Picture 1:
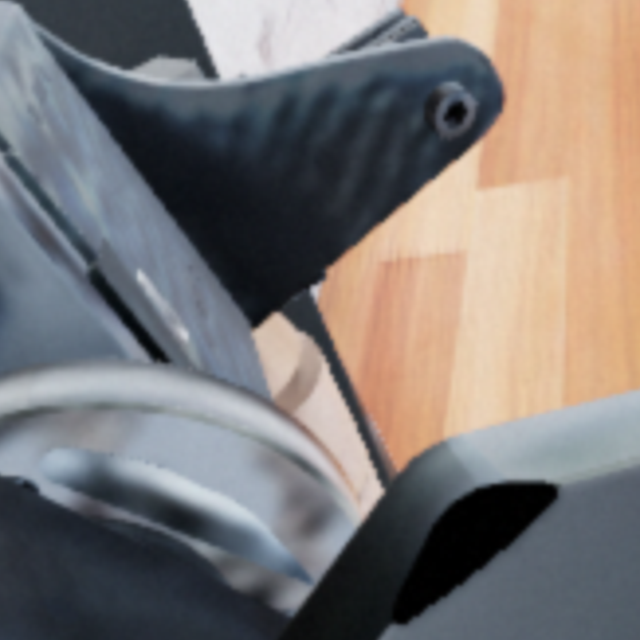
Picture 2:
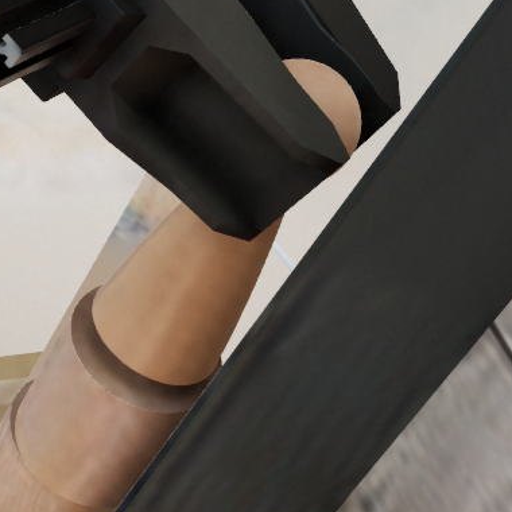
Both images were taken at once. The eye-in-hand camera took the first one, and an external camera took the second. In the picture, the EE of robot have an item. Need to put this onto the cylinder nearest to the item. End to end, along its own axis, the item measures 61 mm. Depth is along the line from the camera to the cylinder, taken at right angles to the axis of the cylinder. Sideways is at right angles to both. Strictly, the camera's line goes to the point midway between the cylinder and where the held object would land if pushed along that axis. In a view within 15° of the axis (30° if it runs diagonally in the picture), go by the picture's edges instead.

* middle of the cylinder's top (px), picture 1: x=251, y=379
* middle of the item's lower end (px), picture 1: x=244, y=368
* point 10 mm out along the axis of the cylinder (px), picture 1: x=232, y=344
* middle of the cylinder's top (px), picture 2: x=147, y=345
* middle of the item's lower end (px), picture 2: x=154, y=332
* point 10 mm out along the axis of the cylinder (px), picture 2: x=168, y=310
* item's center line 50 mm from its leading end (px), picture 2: x=294, y=126
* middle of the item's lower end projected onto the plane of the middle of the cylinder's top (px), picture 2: x=147, y=344
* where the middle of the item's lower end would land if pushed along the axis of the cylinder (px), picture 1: x=251, y=380

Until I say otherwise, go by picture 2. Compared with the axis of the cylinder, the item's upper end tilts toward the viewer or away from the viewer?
away
